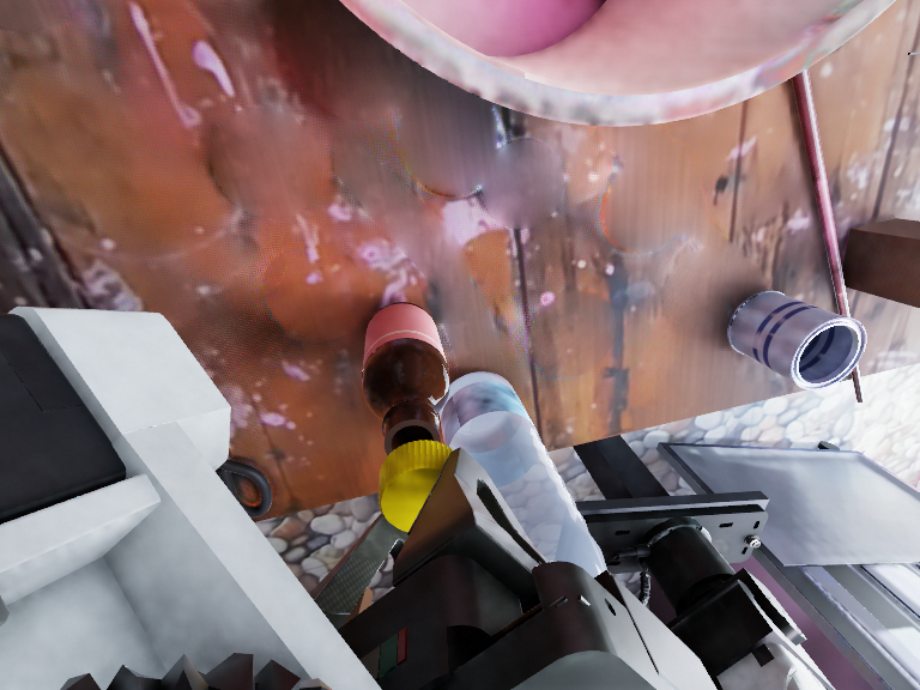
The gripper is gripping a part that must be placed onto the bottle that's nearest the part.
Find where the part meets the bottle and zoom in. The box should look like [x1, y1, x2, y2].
[290, 330, 520, 560]
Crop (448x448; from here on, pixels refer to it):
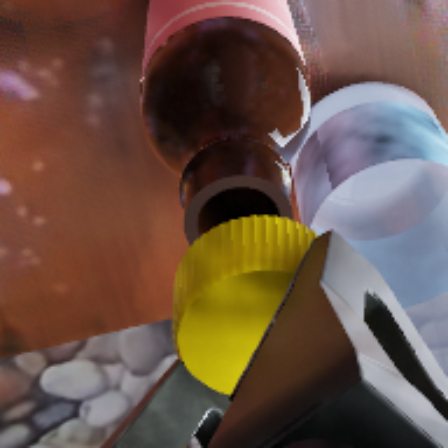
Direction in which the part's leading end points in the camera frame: [-0.13, -0.40, 0.91]
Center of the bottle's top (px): [238, 221]
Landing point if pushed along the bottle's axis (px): [245, 183]
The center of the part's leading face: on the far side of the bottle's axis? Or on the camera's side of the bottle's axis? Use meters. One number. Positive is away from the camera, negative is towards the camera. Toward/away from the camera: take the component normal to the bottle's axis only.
-0.0101
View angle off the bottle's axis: 36°
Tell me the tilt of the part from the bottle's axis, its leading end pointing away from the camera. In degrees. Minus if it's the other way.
0
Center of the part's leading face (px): [257, 282]
